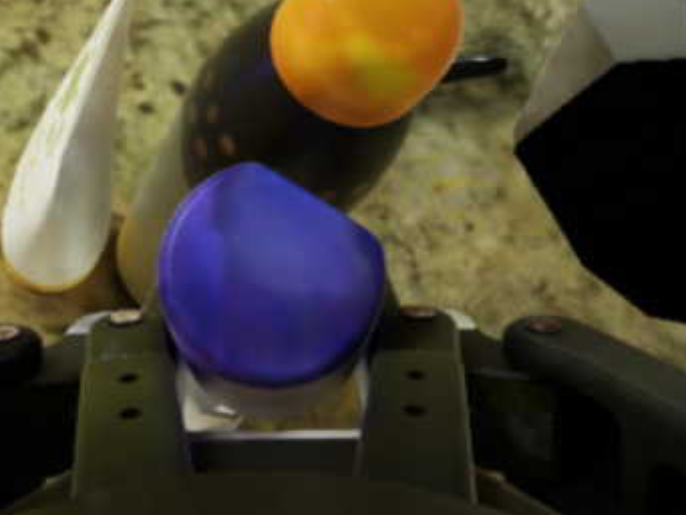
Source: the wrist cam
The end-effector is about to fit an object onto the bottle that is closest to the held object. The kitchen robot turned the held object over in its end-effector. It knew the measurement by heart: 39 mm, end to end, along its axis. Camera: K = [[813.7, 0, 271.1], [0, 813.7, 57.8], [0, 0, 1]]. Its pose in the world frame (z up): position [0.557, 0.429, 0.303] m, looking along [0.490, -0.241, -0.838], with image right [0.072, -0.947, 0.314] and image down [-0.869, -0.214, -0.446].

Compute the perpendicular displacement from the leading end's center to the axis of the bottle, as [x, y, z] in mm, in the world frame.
[-3.5, -0.4, 0.0]
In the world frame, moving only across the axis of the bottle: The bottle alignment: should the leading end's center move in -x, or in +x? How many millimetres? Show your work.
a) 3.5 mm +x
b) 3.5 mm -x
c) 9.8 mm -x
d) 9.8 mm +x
Move down in the image ≈ 3.2 mm, along [-0.84, -0.54, 0.00]
Move away from the camera ≈ -1.5 mm, along [0.54, -0.84, 0.00]
x: 3.2 × -0.84 + -1.5 × 0.54 = -3.5 mm
Answer: b
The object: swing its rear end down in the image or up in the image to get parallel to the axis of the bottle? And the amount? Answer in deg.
Down, 9°
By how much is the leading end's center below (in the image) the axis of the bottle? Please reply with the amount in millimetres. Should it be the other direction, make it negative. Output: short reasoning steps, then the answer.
Leading end at x=272, y=317, bottle at x=223, y=362
Gap along the axis ≈ 34.3 mm
Pushed straight on, it lands at x=223, y=345
Its miss has a component of 15.1 px up in the image
Scale that way ≈ 4.73 px/mm
Offset = 15.1 / 4.73 = 3.2 mm
Answer: -3.2
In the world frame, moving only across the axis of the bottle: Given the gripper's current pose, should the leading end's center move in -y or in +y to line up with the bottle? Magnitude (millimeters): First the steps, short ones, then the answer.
Move down in the image ≈ 3.2 mm, along [-0.84, -0.54, 0.00]
Move away from the camera ≈ -1.5 mm, along [0.54, -0.84, 0.00]
y: 3.2 × -0.54 + -1.5 × -0.84 = -0.5 mm
Answer: -y, 0.5 mm
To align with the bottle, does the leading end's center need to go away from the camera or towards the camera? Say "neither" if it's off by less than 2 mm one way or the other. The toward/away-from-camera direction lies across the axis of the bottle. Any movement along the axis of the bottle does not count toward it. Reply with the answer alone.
neither
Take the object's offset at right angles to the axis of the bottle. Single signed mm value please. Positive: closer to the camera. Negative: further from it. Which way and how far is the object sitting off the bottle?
-1.5
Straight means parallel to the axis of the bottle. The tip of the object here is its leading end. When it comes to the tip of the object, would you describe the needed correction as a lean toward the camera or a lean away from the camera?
Toward
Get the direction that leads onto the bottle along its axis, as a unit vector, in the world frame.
[0.00, 0.00, -1.00]
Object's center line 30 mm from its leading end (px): x=272, y=278
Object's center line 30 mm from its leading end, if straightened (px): x=332, y=282
